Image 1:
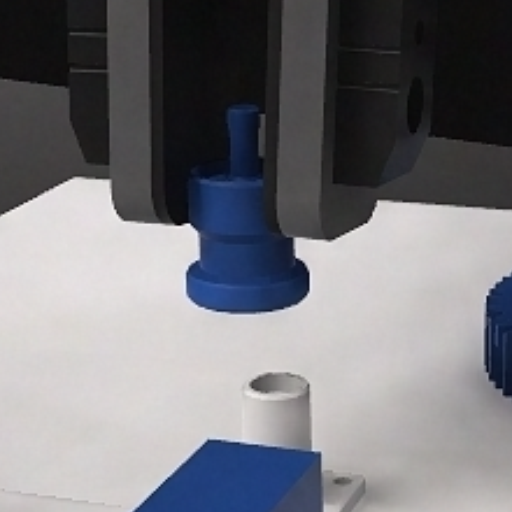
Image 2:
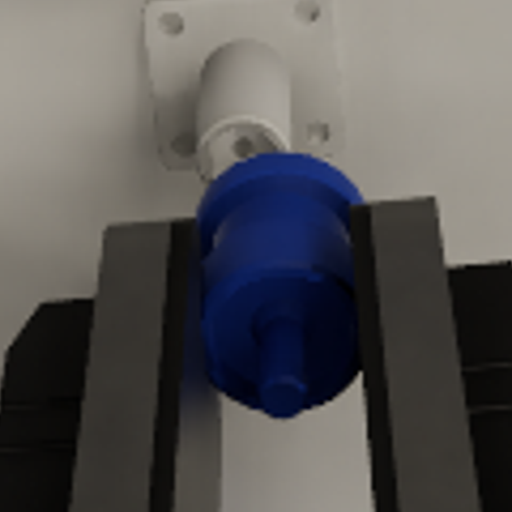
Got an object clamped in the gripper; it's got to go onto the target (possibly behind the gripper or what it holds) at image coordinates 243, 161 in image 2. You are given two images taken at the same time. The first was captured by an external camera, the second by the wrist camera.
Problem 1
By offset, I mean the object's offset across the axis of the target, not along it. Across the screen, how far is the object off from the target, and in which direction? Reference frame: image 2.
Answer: 3.2 mm to the right
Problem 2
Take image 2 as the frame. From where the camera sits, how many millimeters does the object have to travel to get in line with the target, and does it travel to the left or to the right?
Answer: 3.2 mm, to the left
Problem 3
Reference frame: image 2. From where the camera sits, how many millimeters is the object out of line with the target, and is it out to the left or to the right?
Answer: 3.2 mm, to the right
